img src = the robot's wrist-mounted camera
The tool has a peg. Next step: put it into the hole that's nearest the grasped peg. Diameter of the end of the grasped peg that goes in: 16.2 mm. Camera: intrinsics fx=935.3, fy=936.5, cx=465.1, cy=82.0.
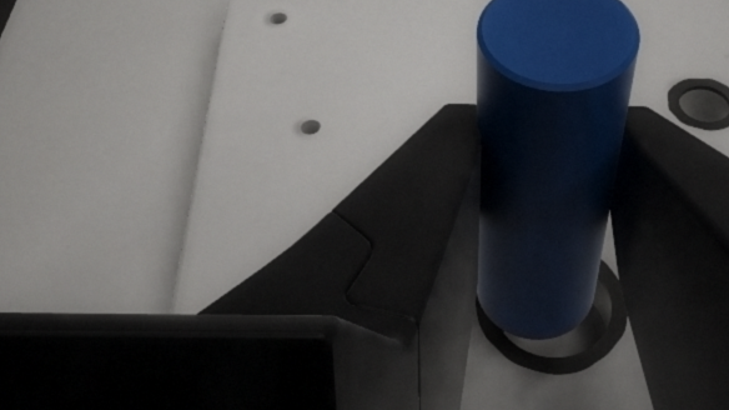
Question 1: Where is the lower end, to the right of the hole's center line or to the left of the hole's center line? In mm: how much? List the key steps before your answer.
Lower end at (535, 287), hole at (552, 303)
Gap along the axis ≈ 7.1 mm
Pushed straight in, it lands at (533, 315)
Its miss has a component of 17.6 px left
Scale that way ≈ 6.98 px/mm
Offset = 17.6 / 6.98 = 2.5 mm
Answer: Left, 2.5 mm

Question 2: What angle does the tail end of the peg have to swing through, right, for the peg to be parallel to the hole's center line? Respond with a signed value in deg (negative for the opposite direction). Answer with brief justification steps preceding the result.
Lower end at (535, 287)
30 mm back along its center line: (546, 151)
If it were straight, that would be at (543, 142)
The difference has a component of 3.3 px right
At about 8.73 px/mm, that's 3.3 / 8.73 = 0.4 mm
Its tail end leans asin(0.4 / 30) = 1° that way, so its lower end points left
Answer: -1

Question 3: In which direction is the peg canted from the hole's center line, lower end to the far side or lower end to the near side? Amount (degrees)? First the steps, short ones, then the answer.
Lower end at (535, 287)
30 mm back along its center line: (546, 151)
If it were straight, that would be at (543, 142)
The difference has a component of 8.5 px to the near side
At about 6.53 px/mm, that's 8.5 / 6.53 = 1.3 mm
Its tail end leans asin(1.3 / 30) = 2° that way, so its lower end points to the far side
Answer: Far side, 2 deg

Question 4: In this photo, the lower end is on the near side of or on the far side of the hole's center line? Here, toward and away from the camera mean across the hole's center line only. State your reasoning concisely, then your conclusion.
Lower end at (535, 287), hole at (552, 303)
Gap along the axis ≈ 7.1 mm
Pushed straight in, it lands at (533, 315)
Its miss has a component of 13.4 px to the near side
Scale that way ≈ 6.06 px/mm
Offset = 13.4 / 6.06 = 2.2 mm
Answer: Near side
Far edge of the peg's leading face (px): (539, 238)
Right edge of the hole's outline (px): (612, 309)
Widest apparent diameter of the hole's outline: 119 px
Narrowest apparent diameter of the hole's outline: 102 px
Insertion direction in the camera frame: [0.02, 0.71, 0.70]
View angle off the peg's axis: 31 deg
